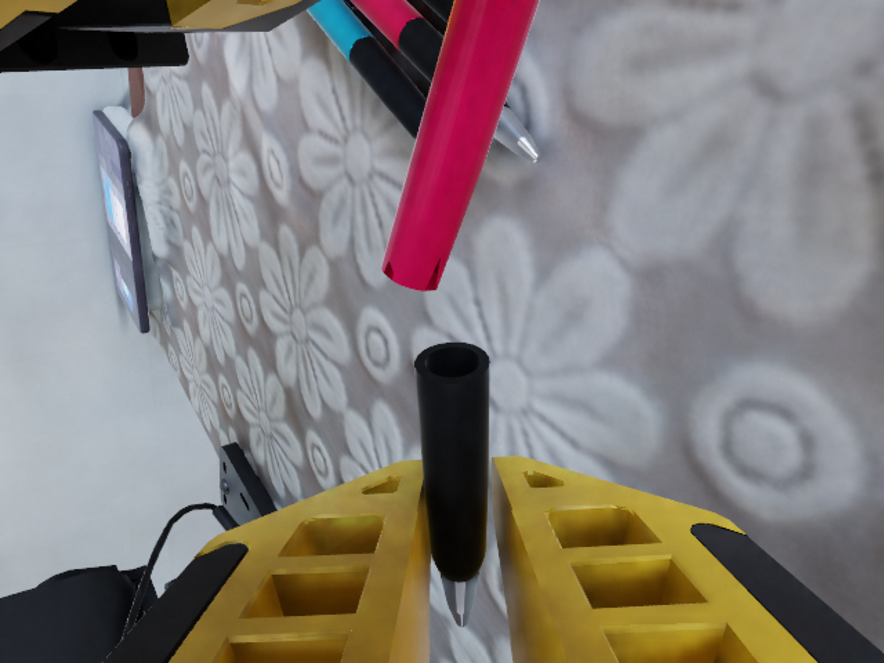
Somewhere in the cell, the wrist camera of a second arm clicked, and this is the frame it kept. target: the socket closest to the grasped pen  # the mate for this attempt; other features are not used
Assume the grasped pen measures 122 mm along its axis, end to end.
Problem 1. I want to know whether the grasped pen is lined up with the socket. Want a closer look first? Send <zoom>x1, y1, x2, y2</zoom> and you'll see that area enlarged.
<zoom>100, 50, 610, 560</zoom>
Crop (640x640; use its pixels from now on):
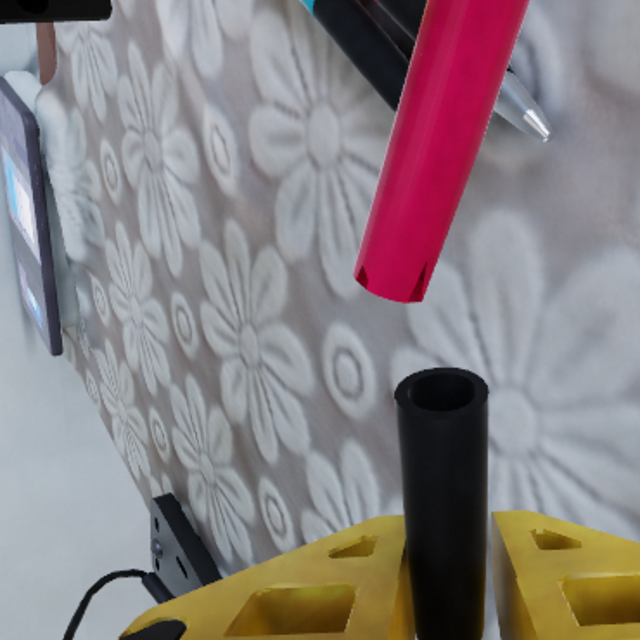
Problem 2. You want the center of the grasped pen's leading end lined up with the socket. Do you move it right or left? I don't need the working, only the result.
right
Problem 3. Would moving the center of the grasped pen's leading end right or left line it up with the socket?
right
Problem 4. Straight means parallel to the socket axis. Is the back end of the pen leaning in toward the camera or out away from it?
toward
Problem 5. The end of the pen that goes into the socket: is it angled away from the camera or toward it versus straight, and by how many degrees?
Away from the camera, 3°
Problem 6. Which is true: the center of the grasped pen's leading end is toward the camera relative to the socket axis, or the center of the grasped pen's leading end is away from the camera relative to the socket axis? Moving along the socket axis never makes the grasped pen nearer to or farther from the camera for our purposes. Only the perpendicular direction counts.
toward
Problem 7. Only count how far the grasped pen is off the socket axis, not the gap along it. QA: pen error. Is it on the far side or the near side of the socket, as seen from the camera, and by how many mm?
Near side, 2.6 mm
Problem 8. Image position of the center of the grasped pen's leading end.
(391,282)
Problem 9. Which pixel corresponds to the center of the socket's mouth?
(442,391)
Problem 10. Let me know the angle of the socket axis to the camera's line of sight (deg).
59
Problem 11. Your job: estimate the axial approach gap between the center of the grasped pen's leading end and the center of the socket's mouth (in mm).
13.9
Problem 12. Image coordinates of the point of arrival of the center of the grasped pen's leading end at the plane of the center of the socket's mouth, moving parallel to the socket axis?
(400,407)
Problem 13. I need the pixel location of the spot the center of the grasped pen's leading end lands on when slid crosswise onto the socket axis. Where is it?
(439,270)
